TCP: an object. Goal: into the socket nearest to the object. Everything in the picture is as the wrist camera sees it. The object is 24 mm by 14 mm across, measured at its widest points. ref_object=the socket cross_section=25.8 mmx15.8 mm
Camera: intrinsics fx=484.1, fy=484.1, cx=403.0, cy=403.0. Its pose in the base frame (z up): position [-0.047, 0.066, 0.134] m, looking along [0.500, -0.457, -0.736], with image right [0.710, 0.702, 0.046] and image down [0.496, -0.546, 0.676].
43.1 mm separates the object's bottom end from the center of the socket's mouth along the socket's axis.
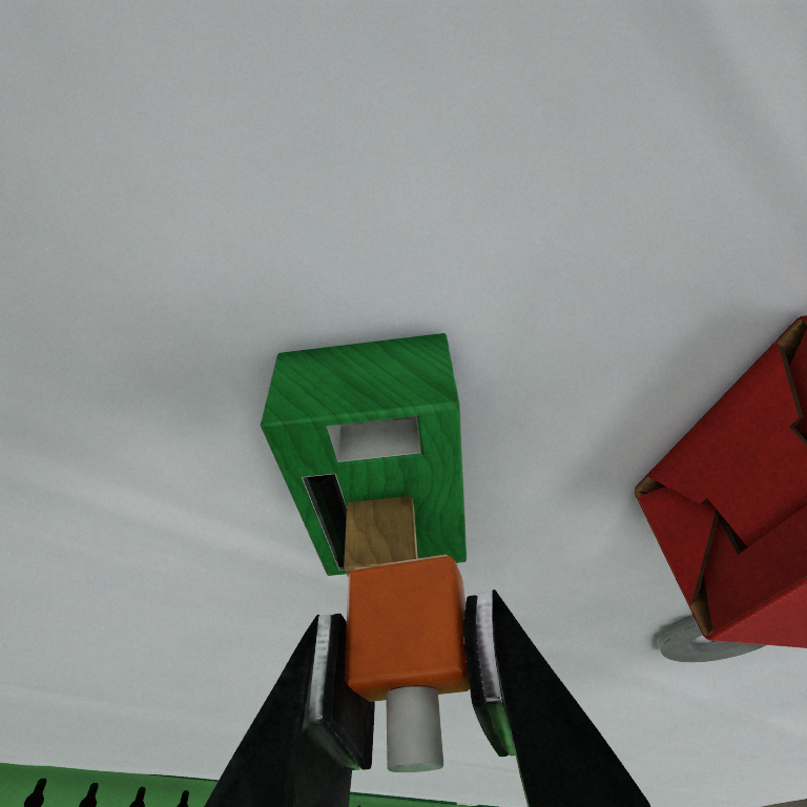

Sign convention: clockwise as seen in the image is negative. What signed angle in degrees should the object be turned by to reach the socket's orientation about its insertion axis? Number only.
-7.8
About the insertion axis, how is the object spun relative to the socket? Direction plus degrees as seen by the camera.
CCW 7.8°
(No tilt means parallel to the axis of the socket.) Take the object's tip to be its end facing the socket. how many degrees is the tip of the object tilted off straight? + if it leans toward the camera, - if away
+5.0°
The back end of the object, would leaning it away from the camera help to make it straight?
No
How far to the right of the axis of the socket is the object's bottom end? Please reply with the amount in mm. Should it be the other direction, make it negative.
+6.8
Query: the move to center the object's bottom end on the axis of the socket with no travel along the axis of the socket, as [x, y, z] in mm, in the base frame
[-2.4, -7.3, 0.0]
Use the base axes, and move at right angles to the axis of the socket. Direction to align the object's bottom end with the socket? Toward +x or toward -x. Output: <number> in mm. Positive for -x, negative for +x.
+2.4
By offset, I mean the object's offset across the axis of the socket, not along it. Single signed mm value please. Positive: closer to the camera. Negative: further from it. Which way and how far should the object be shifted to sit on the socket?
-3.6
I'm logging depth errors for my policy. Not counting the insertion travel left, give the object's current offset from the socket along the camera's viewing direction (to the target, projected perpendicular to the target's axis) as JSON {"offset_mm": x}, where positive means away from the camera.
{"offset_mm": -3.6}
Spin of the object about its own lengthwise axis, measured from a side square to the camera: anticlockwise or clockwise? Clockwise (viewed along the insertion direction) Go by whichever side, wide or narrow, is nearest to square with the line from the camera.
anticlockwise
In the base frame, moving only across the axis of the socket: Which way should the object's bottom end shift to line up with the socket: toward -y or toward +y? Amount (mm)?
-y, 7.3 mm
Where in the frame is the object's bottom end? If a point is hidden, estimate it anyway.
[406, 570]
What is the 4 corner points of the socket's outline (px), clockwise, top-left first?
[325, 427], [417, 416], [422, 455], [336, 464]
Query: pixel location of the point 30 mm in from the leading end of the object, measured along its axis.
[413, 728]
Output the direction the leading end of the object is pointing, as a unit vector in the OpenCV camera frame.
[-0.04, -0.74, 0.67]
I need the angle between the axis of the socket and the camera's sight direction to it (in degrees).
47.0°
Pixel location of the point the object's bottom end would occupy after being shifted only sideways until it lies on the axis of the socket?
[376, 579]
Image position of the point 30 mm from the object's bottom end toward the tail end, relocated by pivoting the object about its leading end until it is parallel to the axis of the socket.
[414, 725]
